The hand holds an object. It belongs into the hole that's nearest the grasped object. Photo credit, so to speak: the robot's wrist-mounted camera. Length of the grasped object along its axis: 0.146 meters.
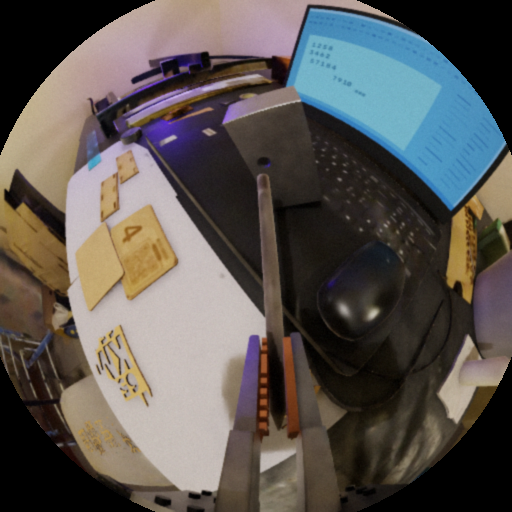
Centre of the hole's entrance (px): (263, 162)
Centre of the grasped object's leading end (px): (262, 177)
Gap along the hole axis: 17 mm
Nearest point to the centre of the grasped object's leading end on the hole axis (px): (263, 177)
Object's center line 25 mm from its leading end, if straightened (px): (262, 206)
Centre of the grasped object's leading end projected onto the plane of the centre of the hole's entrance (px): (263, 162)
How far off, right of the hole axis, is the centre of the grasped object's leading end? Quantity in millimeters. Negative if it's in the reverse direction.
-1
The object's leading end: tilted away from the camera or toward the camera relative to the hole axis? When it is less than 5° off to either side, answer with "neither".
neither
